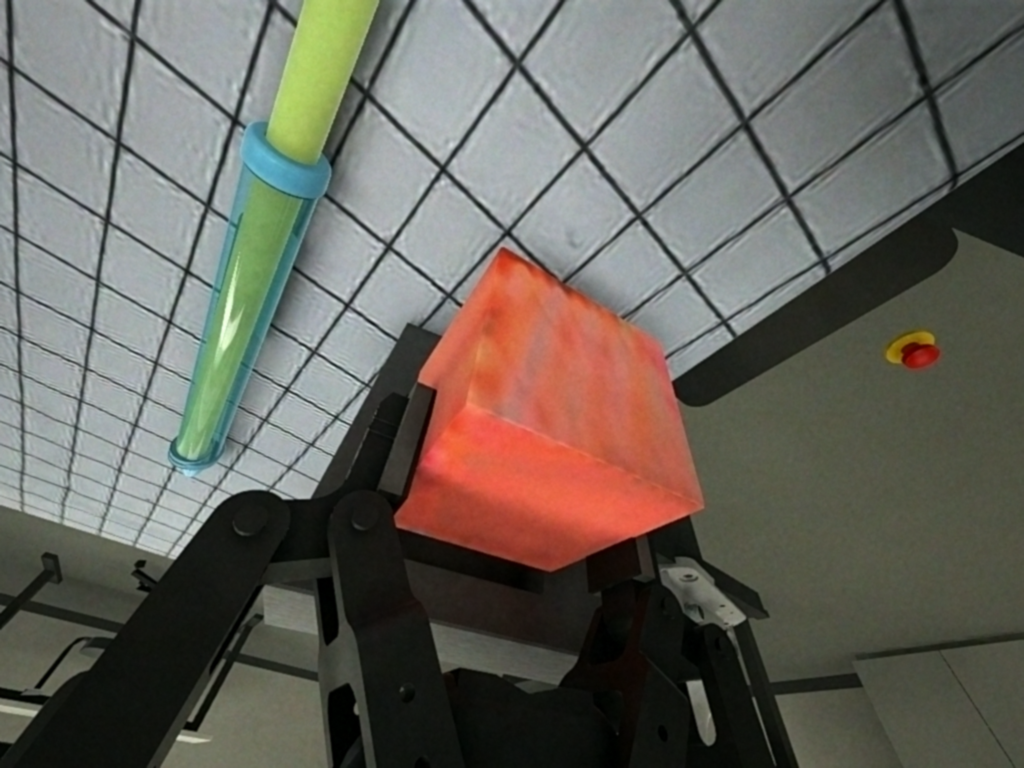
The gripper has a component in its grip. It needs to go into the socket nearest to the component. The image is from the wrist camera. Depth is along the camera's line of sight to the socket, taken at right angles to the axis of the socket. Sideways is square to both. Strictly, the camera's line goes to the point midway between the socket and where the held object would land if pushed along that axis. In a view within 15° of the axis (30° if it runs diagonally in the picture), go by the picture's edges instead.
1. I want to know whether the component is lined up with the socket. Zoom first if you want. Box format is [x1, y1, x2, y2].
[190, 230, 670, 710]
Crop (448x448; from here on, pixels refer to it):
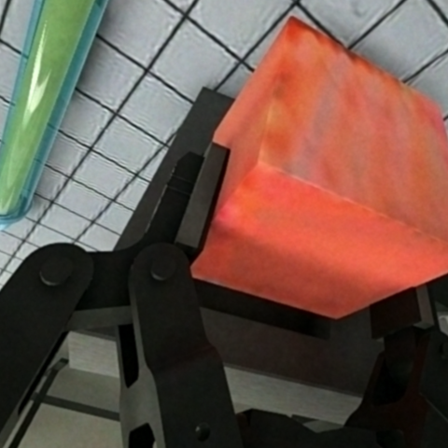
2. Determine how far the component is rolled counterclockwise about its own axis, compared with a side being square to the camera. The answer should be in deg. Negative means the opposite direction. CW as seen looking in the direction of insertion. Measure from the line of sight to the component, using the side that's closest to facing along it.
31
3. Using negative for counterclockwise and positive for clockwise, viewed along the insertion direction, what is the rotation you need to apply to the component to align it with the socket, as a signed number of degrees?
+2°
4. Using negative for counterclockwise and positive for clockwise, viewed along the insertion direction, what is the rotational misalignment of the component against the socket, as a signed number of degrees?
-2°
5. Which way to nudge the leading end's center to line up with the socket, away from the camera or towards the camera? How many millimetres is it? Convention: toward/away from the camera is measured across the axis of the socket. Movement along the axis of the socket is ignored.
towards, 3 mm
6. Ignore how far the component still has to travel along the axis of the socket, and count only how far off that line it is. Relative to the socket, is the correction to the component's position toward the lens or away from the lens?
Toward the lens
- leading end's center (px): (271, 218)
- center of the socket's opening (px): (260, 235)
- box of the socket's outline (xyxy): [142, 152, 334, 341]
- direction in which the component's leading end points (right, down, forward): [-0.51, 0.58, 0.64]
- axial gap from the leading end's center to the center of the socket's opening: 11 mm
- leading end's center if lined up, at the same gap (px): (268, 223)
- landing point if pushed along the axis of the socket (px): (263, 230)
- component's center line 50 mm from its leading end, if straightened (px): (320, 143)
